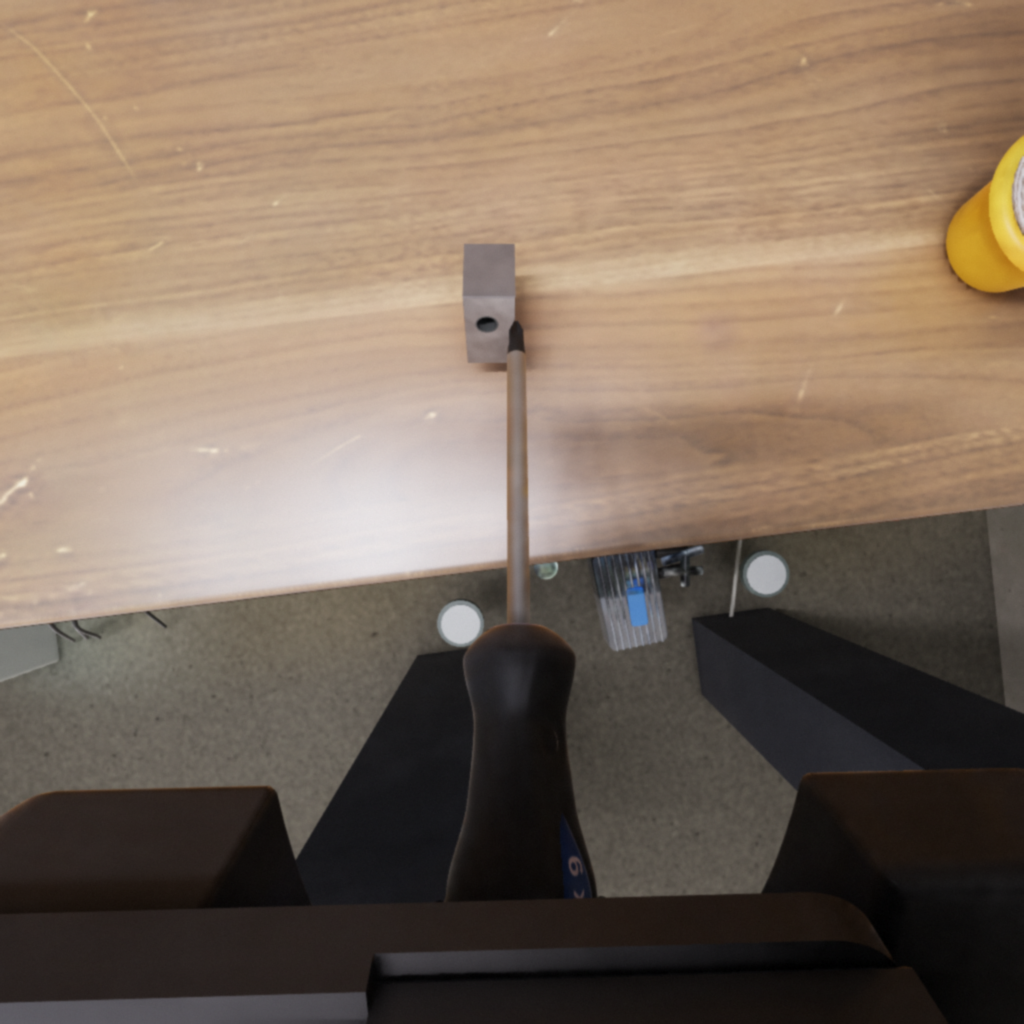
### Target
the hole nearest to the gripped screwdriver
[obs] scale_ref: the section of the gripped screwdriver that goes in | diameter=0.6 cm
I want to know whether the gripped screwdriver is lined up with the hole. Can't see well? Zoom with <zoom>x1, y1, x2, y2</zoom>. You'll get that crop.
<zoom>450, 270, 590, 410</zoom>
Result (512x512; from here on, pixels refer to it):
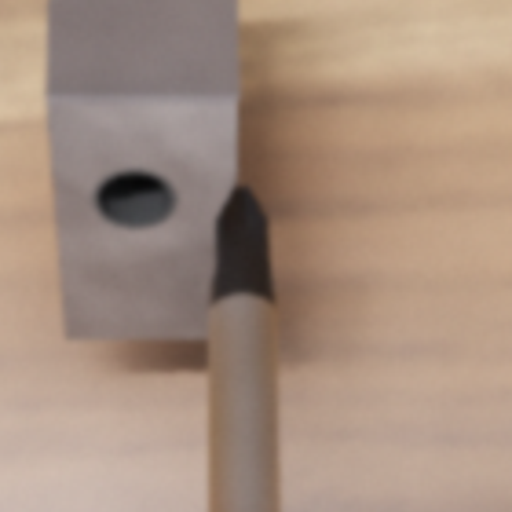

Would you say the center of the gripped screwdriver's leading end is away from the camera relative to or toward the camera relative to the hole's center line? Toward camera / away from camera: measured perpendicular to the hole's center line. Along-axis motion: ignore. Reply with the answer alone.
Toward

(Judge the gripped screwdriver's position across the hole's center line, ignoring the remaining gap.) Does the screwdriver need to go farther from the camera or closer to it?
Farther from the camera, by 3.7 mm.

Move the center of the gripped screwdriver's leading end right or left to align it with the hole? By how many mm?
Left, 9.6 mm

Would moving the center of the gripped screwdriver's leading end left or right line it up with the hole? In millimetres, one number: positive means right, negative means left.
-9.6
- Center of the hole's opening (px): [135, 199]
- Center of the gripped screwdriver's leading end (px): [241, 190]
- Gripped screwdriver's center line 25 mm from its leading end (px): [242, 421]
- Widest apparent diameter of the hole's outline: 73 px
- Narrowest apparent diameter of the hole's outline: 51 px
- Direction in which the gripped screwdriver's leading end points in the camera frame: [0.00, -0.91, 0.41]
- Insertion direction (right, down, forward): [-0.01, -0.90, 0.44]
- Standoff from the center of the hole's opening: 2.3 mm
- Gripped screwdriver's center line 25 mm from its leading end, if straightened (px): [245, 417]
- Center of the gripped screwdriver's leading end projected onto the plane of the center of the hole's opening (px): [241, 171]
